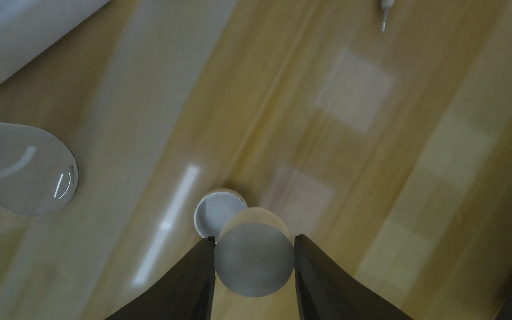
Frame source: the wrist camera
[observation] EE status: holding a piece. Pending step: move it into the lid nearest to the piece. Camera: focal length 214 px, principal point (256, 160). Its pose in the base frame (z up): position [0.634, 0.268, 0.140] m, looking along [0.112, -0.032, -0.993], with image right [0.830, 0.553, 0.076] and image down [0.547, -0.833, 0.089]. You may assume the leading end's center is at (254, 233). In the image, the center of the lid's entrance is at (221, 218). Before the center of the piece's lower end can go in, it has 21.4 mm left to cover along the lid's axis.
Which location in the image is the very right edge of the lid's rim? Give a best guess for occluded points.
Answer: (246, 218)
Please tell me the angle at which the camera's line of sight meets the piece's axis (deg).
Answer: 26.5
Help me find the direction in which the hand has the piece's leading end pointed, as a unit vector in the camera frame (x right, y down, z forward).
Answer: [0.00, -0.13, 0.99]
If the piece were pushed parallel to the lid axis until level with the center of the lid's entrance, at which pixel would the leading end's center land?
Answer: (252, 218)
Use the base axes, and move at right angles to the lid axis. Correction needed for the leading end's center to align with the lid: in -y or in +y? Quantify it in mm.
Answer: 10 mm -y
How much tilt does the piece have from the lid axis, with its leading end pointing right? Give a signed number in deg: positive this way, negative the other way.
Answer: 4.2
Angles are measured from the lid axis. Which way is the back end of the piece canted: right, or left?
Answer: It's canted left.
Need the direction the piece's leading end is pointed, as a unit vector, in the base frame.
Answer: [0.04, 0.08, -1.00]
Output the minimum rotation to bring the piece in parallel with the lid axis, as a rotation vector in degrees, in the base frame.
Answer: [-4, 2, 0]
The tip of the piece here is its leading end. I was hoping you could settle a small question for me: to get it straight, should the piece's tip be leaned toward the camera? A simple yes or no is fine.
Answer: No
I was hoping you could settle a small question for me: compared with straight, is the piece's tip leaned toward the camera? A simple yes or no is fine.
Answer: Yes
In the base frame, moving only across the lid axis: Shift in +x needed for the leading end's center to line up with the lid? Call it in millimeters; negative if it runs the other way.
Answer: -16
